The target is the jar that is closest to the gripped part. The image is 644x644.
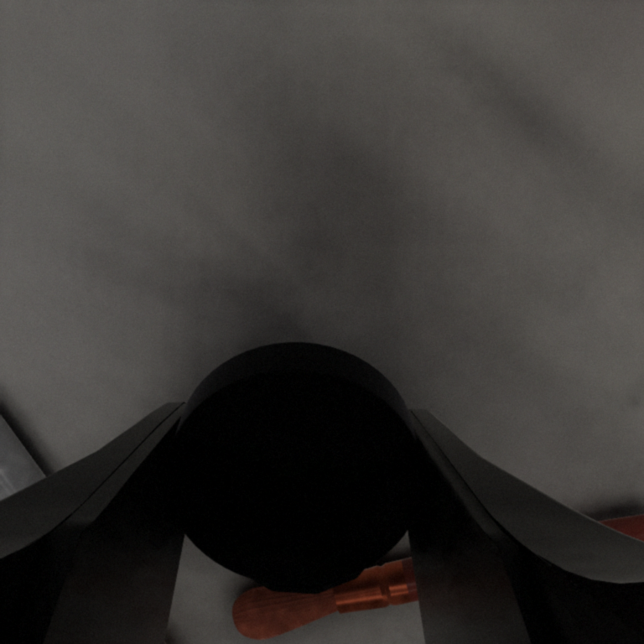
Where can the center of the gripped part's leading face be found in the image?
[296, 448]
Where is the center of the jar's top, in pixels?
[301, 521]
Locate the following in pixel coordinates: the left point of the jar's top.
[213, 519]
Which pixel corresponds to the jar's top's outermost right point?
[388, 524]
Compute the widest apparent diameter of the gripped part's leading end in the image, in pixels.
236 px
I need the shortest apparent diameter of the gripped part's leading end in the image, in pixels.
201 px
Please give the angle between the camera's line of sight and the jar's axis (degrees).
33 degrees
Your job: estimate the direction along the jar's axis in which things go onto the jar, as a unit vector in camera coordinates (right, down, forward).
[-0.01, -0.29, 0.96]
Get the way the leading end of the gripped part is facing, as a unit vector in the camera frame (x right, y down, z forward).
[-0.01, -0.39, 0.92]
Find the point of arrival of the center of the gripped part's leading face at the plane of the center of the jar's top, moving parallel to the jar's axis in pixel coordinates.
[298, 413]
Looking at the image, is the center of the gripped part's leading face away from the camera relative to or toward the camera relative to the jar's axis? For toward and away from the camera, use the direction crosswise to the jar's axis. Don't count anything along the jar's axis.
toward
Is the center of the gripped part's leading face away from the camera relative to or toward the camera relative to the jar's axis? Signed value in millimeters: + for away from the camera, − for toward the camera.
-28
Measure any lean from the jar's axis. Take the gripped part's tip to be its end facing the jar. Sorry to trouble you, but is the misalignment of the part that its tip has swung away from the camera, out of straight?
No
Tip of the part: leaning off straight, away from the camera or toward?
Toward
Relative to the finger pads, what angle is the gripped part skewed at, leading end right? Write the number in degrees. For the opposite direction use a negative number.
0
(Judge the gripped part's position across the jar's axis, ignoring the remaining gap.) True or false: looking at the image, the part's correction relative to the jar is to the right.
True
